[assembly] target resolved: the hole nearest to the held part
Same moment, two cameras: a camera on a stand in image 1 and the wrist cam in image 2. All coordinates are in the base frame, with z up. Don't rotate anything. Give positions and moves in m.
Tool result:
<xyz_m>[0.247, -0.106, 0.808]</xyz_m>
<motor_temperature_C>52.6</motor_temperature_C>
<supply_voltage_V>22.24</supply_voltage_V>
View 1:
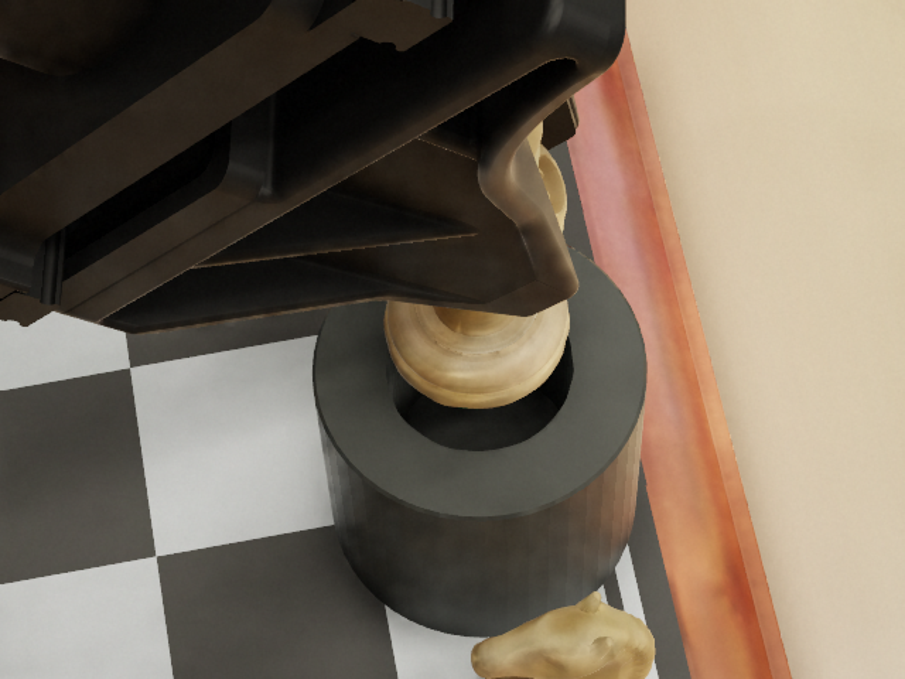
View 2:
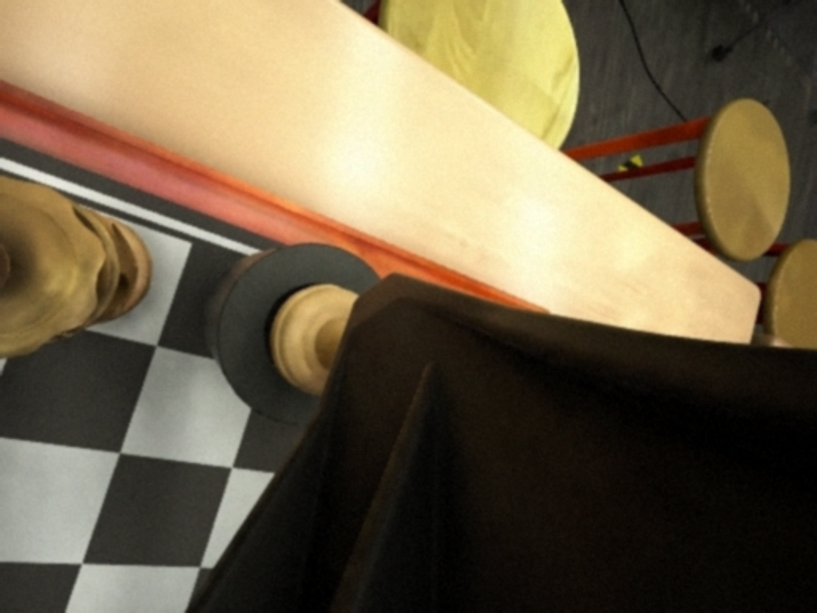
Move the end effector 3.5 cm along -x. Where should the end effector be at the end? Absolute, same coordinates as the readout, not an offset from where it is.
[0.212, -0.106, 0.808]
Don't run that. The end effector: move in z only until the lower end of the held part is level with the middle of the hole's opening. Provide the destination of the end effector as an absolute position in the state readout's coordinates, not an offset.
[0.247, -0.106, 0.797]
